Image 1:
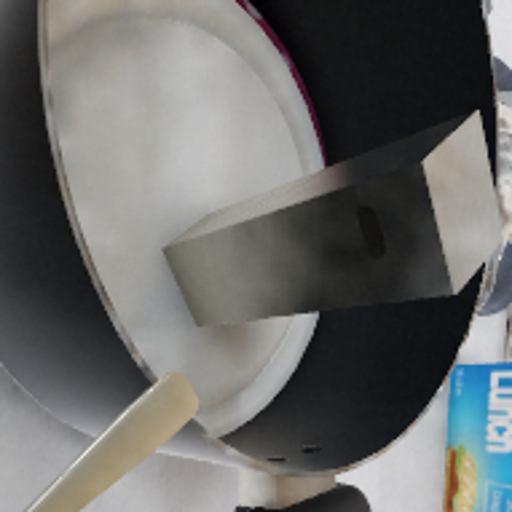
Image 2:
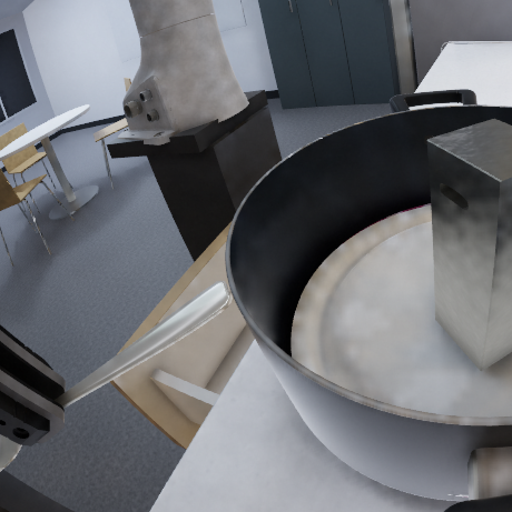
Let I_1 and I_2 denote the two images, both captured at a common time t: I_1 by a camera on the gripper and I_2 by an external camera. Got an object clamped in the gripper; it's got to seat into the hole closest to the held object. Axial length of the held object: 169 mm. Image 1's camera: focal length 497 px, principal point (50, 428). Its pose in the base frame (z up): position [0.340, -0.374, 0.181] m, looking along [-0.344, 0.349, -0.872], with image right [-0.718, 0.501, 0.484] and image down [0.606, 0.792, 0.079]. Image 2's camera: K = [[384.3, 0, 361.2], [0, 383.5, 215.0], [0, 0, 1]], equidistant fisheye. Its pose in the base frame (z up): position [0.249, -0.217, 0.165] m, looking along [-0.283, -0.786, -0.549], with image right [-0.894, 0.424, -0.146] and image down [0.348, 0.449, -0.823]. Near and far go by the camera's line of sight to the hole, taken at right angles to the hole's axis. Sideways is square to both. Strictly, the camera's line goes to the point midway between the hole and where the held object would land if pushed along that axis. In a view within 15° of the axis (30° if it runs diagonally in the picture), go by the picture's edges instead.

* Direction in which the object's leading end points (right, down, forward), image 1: [0.74, -0.65, 0.13]
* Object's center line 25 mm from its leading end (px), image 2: (170, 328)
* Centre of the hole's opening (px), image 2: (453, 195)
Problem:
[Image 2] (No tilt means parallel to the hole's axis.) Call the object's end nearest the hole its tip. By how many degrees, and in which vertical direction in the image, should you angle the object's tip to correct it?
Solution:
12° down
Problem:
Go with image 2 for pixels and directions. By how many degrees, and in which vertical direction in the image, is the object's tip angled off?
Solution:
12° up
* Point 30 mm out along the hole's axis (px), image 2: (384, 223)
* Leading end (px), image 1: (189, 386)
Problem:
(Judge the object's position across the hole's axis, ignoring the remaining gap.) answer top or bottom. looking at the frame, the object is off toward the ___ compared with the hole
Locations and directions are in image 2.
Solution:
bottom
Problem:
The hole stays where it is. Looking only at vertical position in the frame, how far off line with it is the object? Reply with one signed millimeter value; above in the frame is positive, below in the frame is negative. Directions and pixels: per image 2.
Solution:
-1 mm
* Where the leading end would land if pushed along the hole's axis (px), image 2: (450, 200)
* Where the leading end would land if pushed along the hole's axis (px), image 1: (360, 228)
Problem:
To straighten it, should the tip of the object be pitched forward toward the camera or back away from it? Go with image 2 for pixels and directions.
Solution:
The tip should be pitched back away from the camera.
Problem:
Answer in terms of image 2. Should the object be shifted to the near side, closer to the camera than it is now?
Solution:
Yes
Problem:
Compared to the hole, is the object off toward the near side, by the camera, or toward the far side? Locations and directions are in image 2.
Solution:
Toward the far side, 4 mm.
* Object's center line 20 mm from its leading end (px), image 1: (133, 437)
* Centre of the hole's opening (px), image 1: (372, 232)
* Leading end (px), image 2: (228, 289)
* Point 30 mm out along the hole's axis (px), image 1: (321, 280)
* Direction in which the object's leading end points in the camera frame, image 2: [0.80, -0.55, 0.25]
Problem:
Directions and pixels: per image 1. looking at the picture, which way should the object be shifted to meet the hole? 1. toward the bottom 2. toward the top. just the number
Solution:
1
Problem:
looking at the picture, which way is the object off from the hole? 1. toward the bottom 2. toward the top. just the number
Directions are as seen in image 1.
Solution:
2
